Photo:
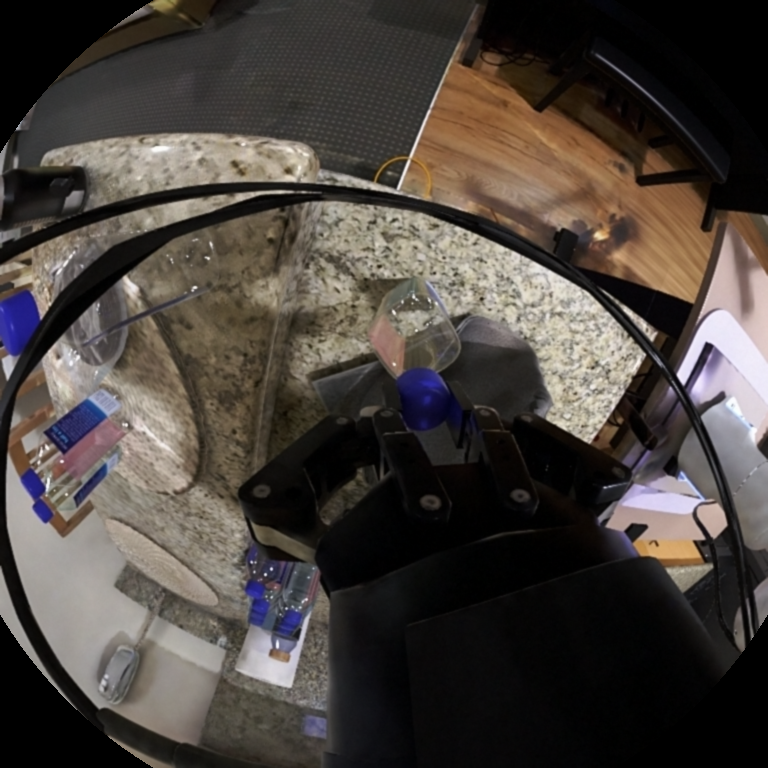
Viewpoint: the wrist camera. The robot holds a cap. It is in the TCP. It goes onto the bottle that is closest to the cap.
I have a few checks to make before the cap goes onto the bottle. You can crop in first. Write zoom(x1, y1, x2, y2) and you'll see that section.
zoom(360, 310, 490, 440)
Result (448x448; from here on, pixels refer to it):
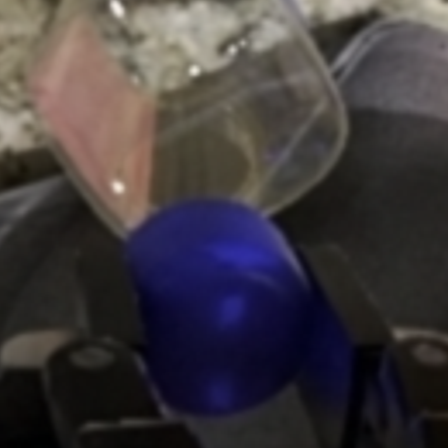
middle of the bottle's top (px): (187, 193)
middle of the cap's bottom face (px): (202, 285)
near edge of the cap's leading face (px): (202, 197)
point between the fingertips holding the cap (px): (205, 299)
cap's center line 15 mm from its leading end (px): (218, 328)
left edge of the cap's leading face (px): (108, 291)
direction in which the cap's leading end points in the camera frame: [-0.07, -0.42, 0.91]
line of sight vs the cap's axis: 28.1°
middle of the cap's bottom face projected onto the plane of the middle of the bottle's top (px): (201, 236)
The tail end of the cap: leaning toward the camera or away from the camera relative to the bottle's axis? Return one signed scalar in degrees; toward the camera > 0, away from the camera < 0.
1.9
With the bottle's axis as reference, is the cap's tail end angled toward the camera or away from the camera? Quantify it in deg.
1.9° toward
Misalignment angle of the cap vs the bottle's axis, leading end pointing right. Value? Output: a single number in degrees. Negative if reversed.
-9.4
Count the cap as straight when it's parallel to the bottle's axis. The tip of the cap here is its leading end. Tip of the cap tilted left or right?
Left
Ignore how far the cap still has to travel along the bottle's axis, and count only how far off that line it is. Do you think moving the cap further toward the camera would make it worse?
No
